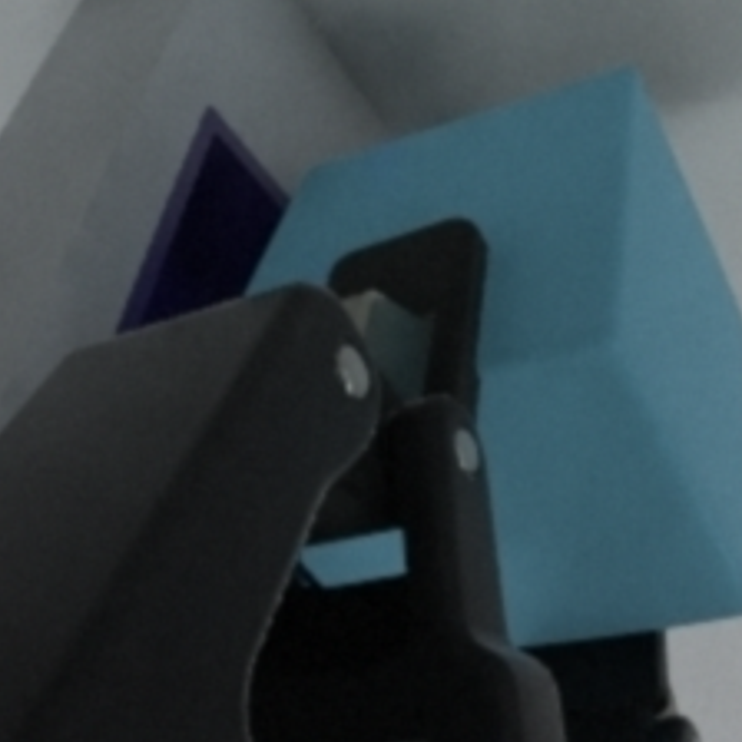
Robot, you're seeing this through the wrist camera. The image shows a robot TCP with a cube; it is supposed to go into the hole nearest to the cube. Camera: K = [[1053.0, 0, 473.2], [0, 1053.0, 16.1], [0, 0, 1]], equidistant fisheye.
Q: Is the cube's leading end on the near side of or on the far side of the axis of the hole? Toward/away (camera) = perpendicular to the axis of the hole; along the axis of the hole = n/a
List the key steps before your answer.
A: Leading end at [345, 410], hole at [279, 394]
Gap along the axis ≈ 4.7 mm
Pushed straight in, it lands at [321, 414]
Its miss has a component of 37.9 px to the far side
Scale that way ≈ 3.53 px/mm
Offset = 37.9 / 3.53 = 10.7 mm
So: Far side
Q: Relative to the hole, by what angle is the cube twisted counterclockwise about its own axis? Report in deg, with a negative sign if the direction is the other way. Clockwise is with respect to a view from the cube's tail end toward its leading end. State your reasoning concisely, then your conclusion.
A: Across its leading end, its midline runs from [248, 278] to [427, 518]
Matched to the hole, that would run from [238, 304] to [432, 492]
So it's rolled about 11° clockwise
So: -11
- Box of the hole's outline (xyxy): [88, 129, 403, 645]
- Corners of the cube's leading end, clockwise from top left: [306, 165], [457, 398], [391, 660], [175, 424]
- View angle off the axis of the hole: 54°
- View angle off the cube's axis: 58°
